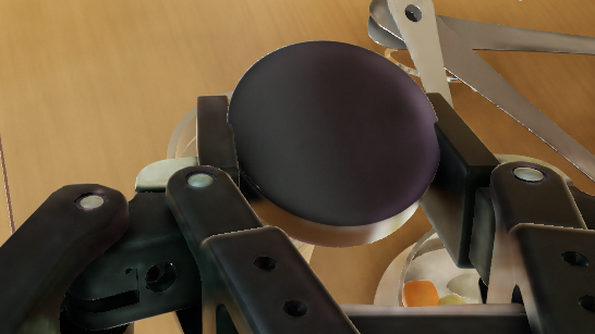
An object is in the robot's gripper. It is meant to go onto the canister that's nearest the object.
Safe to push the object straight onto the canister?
Not yet. Shift the object 17 mm left. Then guide it straight on.
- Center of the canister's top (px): (247, 158)
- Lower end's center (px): (324, 150)
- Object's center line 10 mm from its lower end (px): (331, 128)
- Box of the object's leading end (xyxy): [224, 68, 427, 248]
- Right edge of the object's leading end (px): (427, 172)

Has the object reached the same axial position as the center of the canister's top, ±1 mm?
No
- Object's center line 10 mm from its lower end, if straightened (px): (331, 127)
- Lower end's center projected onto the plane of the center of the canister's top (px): (318, 173)
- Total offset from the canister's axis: 17 mm
